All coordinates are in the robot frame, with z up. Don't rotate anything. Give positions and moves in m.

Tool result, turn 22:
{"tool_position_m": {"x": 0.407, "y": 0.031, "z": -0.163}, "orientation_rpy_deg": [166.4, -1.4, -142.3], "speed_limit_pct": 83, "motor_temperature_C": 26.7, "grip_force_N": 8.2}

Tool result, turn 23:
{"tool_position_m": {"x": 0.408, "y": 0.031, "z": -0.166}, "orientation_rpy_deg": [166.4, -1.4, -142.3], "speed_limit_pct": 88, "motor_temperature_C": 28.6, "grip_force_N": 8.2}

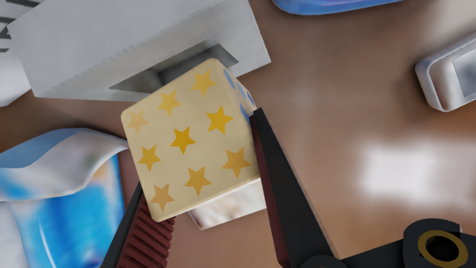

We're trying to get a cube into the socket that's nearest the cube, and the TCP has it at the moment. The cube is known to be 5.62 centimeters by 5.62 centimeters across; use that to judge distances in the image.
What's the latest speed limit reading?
88%
